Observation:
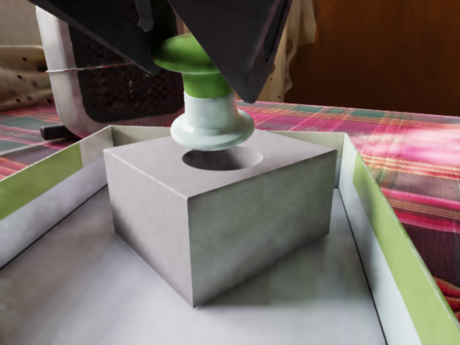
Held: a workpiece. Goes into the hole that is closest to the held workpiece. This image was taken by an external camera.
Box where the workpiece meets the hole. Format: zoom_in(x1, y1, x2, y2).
zoom_in(100, 40, 320, 260)
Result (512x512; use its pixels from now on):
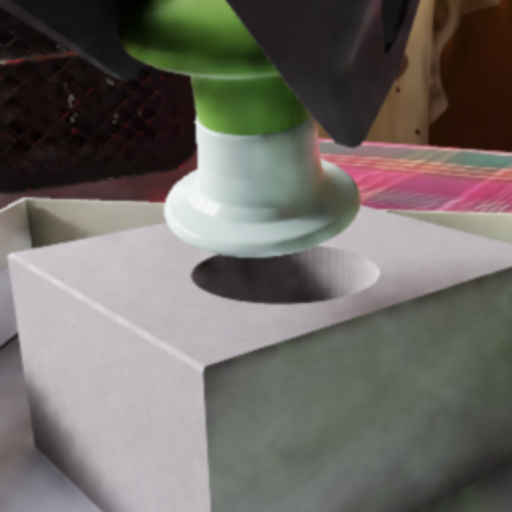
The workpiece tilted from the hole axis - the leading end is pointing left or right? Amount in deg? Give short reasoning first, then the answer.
Leading end at (263, 207)
20 mm back along its center line: (253, 86)
If it were straight, that would be at (259, 77)
The difference has a component of 6.6 px left
At about 6.77 px/mm, that's 6.6 / 6.77 = 1.0 mm
Its top leans asin(1.0 / 20) = 3° that way, so its leading end points right
Answer: Right, 3 deg
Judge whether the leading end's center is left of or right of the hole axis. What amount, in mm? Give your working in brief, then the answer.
Leading end at (263, 207), hole at (285, 271)
Gap along the axis ≈ 14.0 mm
Pushed straight in, it lands at (265, 290)
Its miss has a component of 20.4 px left
Scale that way ≈ 5.84 px/mm
Offset = 20.4 / 5.84 = 3.5 mm
Answer: Left, 3.5 mm
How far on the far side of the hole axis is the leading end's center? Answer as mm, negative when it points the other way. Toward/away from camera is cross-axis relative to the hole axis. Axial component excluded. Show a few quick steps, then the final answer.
Leading end at (263, 207), hole at (285, 271)
Gap along the axis ≈ 14.0 mm
Pushed straight in, it lands at (265, 290)
Its miss has a component of 19.1 px closer to the camera
Scale that way ≈ 1.9 px/mm
Offset = 19.1 / 1.9 = 10.1 mm
Answer: -10.1
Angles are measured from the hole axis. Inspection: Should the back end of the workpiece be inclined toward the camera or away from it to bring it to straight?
The back end should be inclined 15° away from the camera.
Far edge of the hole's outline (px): (284, 244)
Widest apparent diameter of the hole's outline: 188 px
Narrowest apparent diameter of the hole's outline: 59 px
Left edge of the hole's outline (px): (191, 272)
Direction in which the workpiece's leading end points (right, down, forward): [0.05, 0.81, 0.58]
